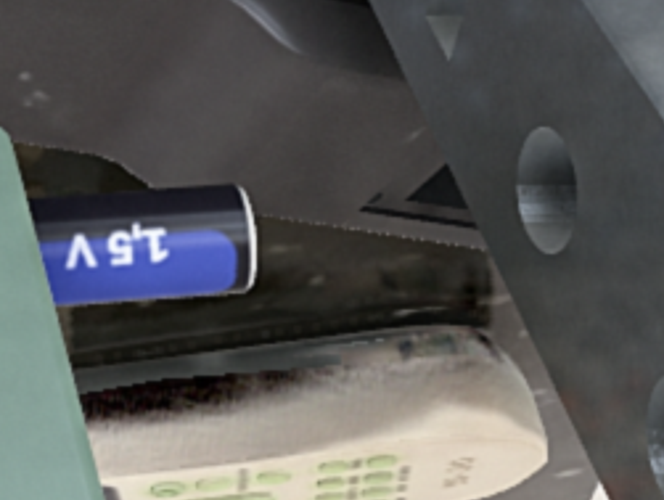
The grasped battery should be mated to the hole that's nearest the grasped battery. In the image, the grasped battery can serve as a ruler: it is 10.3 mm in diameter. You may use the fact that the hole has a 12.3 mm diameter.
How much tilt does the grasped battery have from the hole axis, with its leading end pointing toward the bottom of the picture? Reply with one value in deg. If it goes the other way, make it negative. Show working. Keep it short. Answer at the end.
Leading end at [247, 236]
10 mm back along its center line: [142, 244]
If it were straight, that would be at [142, 240]
The difference has a component of 4.4 px toward the bottom of the picture
At about 10.72 px/mm, that's 4.4 / 10.72 = 0.4 mm
Its back end leans asin(0.4 / 10) = 2° that way, so its leading end points toward the top of the picture
Answer: -2
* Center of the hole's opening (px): [545, 190]
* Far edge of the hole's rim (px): [517, 191]
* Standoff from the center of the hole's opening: 30.3 mm
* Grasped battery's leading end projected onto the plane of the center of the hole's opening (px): [556, 227]
